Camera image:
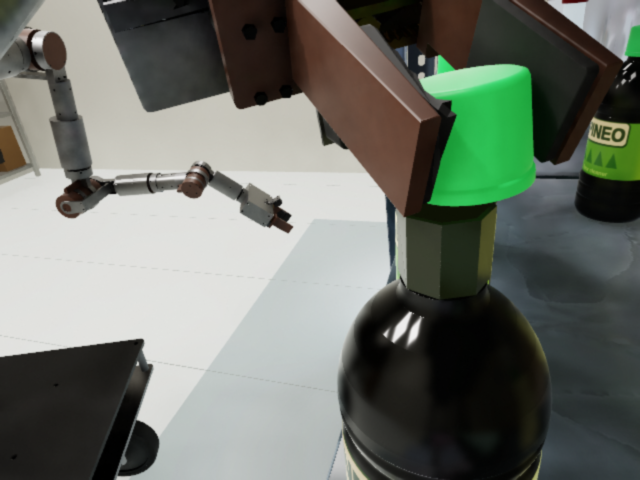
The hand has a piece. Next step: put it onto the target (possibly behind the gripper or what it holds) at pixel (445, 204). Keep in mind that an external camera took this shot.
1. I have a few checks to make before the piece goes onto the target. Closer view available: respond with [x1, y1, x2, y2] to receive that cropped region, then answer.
[340, 40, 600, 300]
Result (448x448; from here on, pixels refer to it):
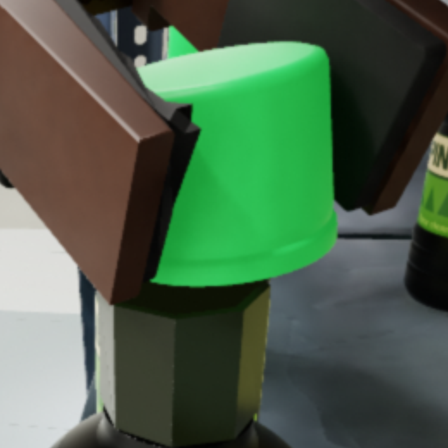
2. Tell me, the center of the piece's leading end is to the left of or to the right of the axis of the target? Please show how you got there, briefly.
Bottom at (221, 244), target at (182, 282)
Gap along the axis ≈ 5.9 mm
Pushed straight on, it lands at (219, 281)
Its miss has a component of 36.8 px to the right
Scale that way ≈ 6.99 px/mm
Offset = 36.8 / 6.99 = 5.3 mm
Answer: Right
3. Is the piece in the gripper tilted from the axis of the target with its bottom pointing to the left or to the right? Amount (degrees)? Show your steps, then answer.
Bottom at (221, 244)
20 mm back along its center line: (211, 104)
If it were straight, that would be at (230, 102)
The difference has a component of 18.8 px to the left
At about 7.87 px/mm, that's 18.8 / 7.87 = 2.4 mm
Its tail end leans asin(2.4 / 20) = 7° that way, so its bottom points to the right
Answer: 7° right
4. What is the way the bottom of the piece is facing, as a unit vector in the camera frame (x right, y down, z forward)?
[0.21, 0.88, 0.43]
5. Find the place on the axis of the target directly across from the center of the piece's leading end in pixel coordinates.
(183, 245)
